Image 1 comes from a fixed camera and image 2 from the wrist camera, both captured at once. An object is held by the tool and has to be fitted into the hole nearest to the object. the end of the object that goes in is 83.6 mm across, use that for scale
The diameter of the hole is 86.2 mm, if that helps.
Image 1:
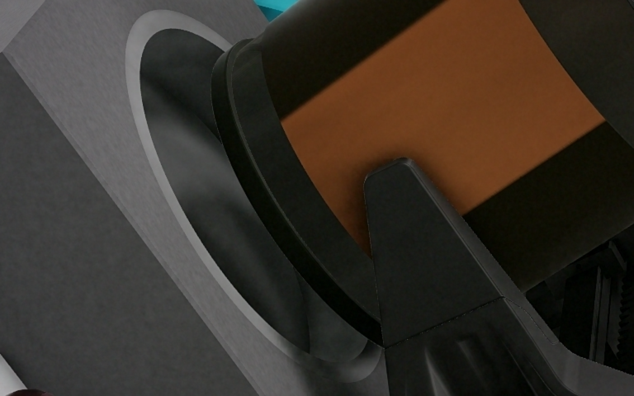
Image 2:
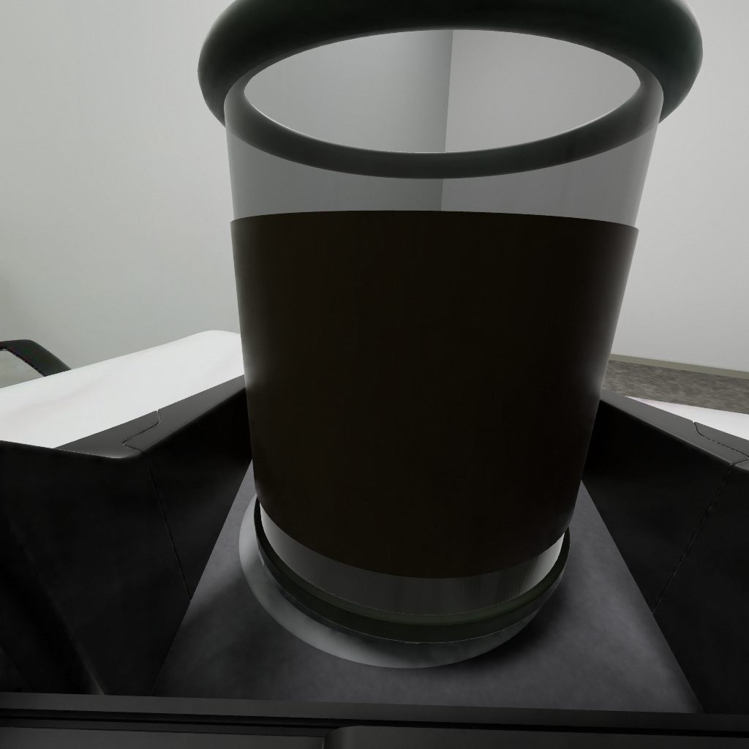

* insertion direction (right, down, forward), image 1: [-0.80, 0.48, 0.35]
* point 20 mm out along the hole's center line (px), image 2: [396, 457]
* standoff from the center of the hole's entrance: 11 mm
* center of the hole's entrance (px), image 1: [259, 193]

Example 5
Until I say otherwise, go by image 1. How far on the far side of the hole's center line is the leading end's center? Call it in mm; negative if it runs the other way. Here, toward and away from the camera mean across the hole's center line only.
6
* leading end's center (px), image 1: [330, 202]
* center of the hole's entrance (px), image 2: [394, 510]
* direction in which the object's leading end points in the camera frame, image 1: [-0.77, 0.54, 0.36]
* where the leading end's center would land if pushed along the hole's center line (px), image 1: [290, 226]
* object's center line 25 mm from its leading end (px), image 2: [411, 425]
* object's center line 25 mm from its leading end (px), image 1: [416, 142]

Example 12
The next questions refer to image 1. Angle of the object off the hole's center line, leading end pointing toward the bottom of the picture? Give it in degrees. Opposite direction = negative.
4

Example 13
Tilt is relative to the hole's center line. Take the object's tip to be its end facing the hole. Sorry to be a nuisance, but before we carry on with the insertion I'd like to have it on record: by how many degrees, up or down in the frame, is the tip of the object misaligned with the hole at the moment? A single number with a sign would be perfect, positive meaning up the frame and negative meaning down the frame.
-4°

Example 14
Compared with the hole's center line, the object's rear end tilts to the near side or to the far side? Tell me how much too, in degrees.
0 degrees
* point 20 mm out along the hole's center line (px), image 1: [330, 150]
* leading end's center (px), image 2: [406, 505]
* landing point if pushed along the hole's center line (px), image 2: [404, 536]

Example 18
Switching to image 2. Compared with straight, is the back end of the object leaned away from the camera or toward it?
Away from the camera
